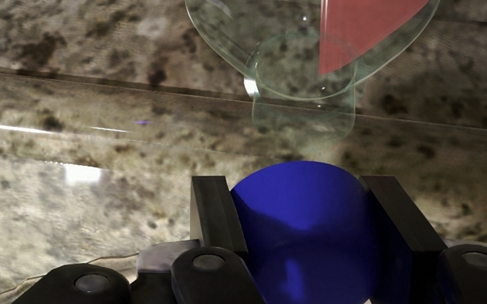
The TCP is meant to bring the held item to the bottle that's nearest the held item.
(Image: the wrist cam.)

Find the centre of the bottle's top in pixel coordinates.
(302, 117)

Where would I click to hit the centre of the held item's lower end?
(292, 213)

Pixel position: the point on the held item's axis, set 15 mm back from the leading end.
(303, 269)

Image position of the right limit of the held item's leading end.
(367, 207)

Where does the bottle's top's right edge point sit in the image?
(355, 119)

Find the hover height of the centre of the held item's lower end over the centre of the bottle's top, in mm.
37.6

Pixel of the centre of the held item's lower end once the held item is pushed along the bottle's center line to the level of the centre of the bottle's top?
(299, 90)

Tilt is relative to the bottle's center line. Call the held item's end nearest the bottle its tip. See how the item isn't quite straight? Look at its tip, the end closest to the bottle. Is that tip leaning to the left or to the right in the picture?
Left

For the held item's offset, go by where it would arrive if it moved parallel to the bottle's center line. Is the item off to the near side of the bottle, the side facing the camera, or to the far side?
near

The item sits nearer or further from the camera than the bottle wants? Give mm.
Nearer, 9.0 mm.

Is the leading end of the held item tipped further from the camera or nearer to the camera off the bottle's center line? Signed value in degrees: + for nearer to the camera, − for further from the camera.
-4

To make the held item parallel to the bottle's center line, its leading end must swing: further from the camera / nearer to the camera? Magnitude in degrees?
4° nearer
